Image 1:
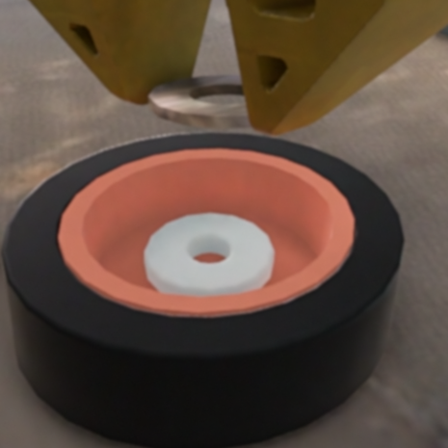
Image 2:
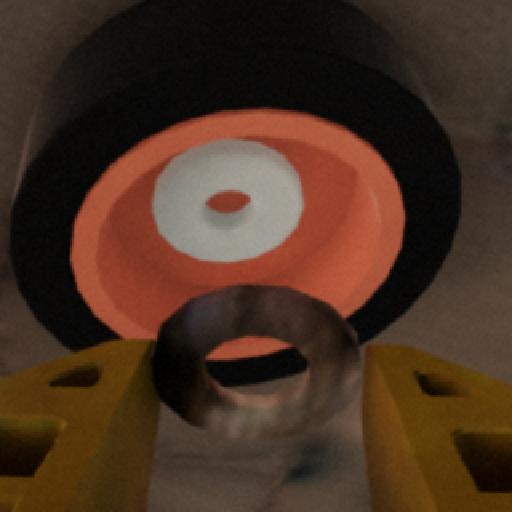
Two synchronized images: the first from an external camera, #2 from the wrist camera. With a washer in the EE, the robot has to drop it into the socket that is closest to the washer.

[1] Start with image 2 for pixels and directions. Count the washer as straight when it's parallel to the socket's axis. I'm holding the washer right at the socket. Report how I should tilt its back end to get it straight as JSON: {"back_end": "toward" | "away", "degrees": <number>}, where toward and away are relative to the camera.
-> {"back_end": "away", "degrees": 7}

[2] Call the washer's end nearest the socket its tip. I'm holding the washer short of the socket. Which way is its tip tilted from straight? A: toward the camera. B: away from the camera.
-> B

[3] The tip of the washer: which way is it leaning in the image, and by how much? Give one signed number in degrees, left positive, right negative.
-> -7°

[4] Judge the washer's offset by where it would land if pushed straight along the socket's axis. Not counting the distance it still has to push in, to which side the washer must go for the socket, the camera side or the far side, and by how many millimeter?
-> To the far side, 3 mm.

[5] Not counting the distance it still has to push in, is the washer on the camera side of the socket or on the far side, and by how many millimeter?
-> On the camera side, 3 mm.

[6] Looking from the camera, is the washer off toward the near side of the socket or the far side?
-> Near side
